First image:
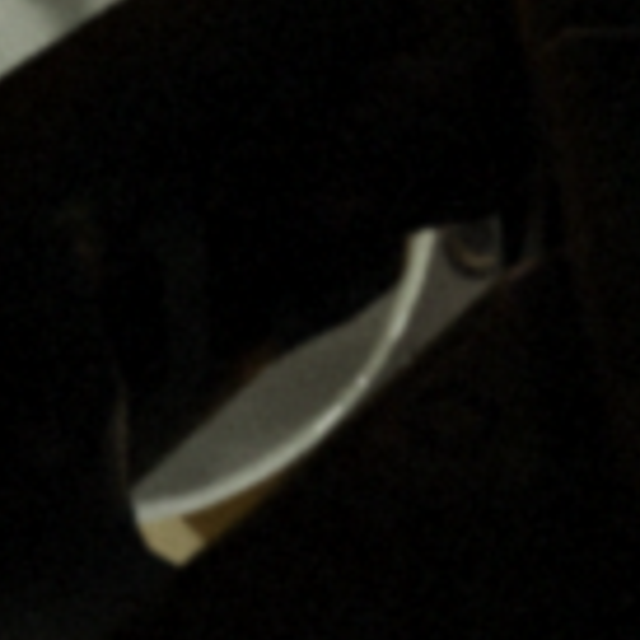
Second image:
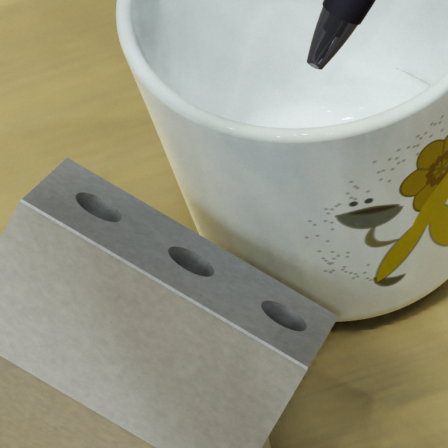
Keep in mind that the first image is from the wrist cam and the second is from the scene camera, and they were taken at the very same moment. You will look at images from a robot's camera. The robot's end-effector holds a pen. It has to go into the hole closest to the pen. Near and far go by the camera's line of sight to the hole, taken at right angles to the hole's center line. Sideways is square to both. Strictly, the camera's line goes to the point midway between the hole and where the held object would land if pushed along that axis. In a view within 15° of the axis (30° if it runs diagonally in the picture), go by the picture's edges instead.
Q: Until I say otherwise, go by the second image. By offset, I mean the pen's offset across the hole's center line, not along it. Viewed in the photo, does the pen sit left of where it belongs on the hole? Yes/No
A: No
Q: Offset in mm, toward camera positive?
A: -2 mm
